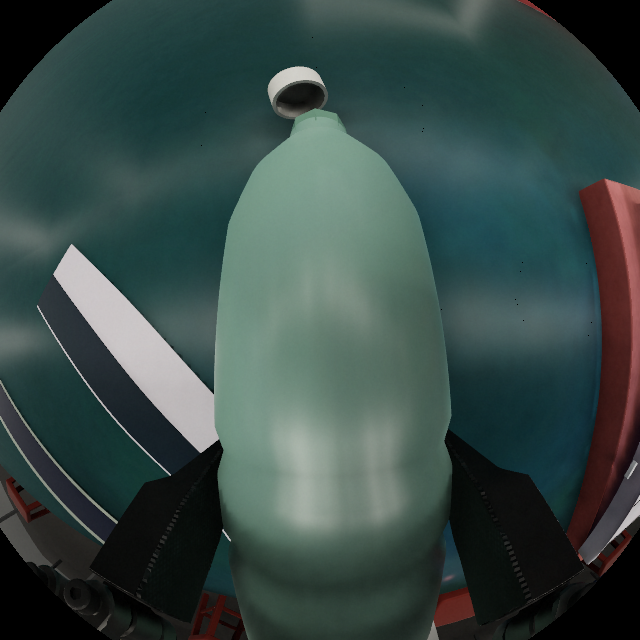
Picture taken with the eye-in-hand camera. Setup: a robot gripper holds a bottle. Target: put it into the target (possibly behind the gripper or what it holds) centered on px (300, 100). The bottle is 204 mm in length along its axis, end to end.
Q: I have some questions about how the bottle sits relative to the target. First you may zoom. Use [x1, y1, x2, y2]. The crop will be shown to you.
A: [190, 30, 490, 330]
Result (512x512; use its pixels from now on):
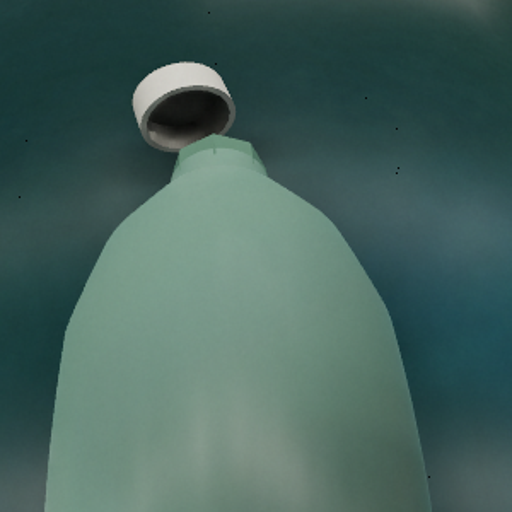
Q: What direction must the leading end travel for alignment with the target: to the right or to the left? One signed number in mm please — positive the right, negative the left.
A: -2.4
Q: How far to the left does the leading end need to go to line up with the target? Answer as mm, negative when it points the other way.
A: 2.4
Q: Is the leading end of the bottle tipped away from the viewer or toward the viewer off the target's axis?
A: away
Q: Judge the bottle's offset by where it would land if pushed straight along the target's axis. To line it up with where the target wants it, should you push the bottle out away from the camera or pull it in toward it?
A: Push out
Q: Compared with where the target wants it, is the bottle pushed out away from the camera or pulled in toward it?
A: Pulled in
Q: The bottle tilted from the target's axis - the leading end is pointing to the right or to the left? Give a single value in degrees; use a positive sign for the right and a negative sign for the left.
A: 9.2
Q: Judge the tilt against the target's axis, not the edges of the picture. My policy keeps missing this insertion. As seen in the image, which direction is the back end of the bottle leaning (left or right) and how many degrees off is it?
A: Left, 9.2 degrees
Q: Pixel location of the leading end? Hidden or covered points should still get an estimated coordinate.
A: (218, 172)
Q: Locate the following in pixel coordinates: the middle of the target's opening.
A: (188, 120)
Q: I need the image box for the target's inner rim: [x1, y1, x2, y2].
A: [147, 89, 229, 148]
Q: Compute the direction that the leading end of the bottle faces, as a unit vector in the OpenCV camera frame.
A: [-0.04, -0.96, 0.28]
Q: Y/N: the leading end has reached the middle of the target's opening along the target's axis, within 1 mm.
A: no
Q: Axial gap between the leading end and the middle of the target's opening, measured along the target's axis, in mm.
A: 31.6 mm
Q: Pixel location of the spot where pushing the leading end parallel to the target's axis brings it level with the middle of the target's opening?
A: (190, 104)
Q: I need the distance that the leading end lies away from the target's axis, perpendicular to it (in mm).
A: 7.3 mm
